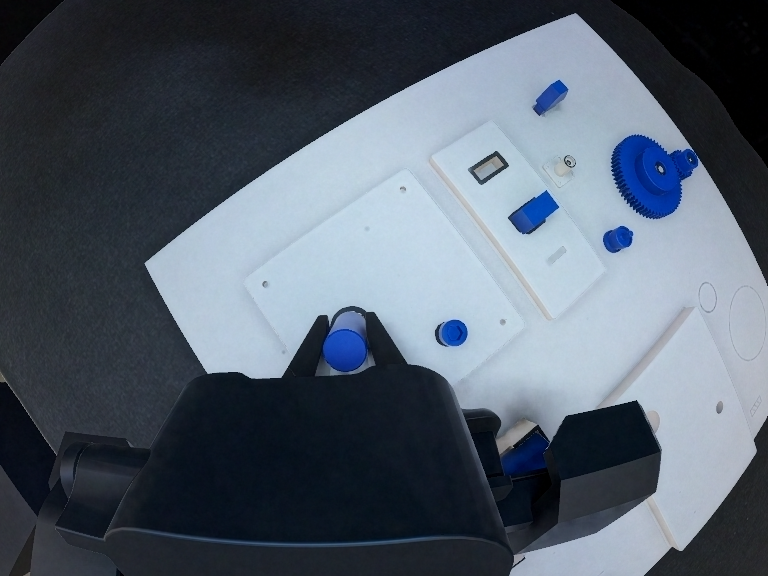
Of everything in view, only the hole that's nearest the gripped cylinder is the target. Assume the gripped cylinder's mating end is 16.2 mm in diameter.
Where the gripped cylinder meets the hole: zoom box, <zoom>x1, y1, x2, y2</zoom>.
<zoom>320, 290, 420, 390</zoom>
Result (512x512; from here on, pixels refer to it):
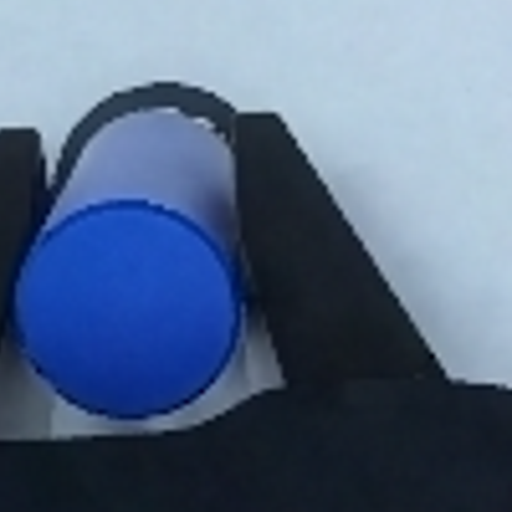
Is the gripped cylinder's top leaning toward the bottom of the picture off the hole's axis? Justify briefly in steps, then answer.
Lower end at (157, 193)
30 mm back along its center line: (140, 255)
If it were straight, that would be at (148, 178)
The difference has a component of 77.0 px toward the bottom of the picture
At about 12.39 px/mm, that's 77.0 / 12.39 = 6.2 mm
Its top leans asin(6.2 / 30) = 12° that way, so its lower end points toward the top of the picture
Final answer: Yes
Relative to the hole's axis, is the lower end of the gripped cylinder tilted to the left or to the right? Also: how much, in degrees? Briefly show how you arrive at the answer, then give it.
Lower end at (157, 193)
30 mm back along its center line: (140, 255)
If it were straight, that would be at (148, 178)
The difference has a component of 7.6 px to the left
At about 12.4 px/mm, that's 7.6 / 12.4 = 0.6 mm
Its top leans asin(0.6 / 30) = 1° that way, so its lower end points to the right
Final answer: 1 degree right
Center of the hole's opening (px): (161, 193)
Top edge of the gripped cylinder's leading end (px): (157, 108)
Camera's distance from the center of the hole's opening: 20.3 cm
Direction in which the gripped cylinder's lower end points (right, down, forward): [-0.04, -0.07, 1.00]
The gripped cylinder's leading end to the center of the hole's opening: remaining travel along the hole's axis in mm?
Can't tell exactly when looking along the axis: roughly 0 to 12 mm. A look from the side would settle it.
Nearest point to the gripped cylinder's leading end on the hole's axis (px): (159, 189)
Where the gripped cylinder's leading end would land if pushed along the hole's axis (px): (159, 196)
